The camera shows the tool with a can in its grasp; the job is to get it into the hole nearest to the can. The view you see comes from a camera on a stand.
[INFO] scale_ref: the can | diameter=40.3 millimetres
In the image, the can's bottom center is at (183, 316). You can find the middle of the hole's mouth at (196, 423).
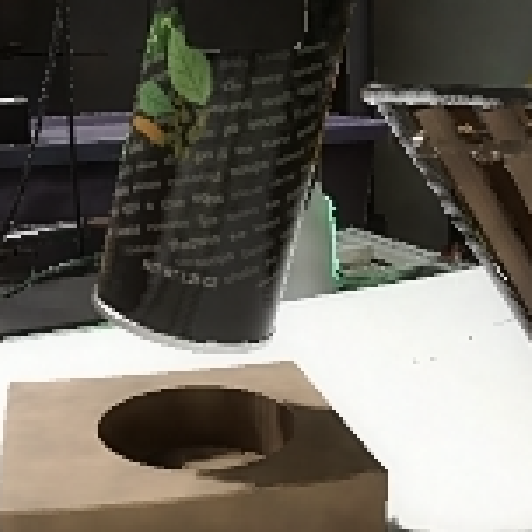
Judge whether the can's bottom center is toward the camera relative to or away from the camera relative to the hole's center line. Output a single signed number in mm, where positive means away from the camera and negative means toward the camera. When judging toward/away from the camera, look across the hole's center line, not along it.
2.7
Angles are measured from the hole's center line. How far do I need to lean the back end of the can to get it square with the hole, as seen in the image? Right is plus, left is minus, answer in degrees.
-14°
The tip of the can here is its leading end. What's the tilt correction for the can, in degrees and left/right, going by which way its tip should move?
14° right
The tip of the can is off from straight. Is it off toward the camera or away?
away
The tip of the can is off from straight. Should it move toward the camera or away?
toward
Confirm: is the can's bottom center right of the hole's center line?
no
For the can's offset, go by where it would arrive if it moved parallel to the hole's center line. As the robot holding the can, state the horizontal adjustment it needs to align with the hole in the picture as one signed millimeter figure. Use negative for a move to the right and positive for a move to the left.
-2.1 mm
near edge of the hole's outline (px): (199, 470)
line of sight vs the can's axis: 71 degrees
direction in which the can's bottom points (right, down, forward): [-0.23, 0.96, 0.12]
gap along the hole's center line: 24.6 mm
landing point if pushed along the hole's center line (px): (187, 418)
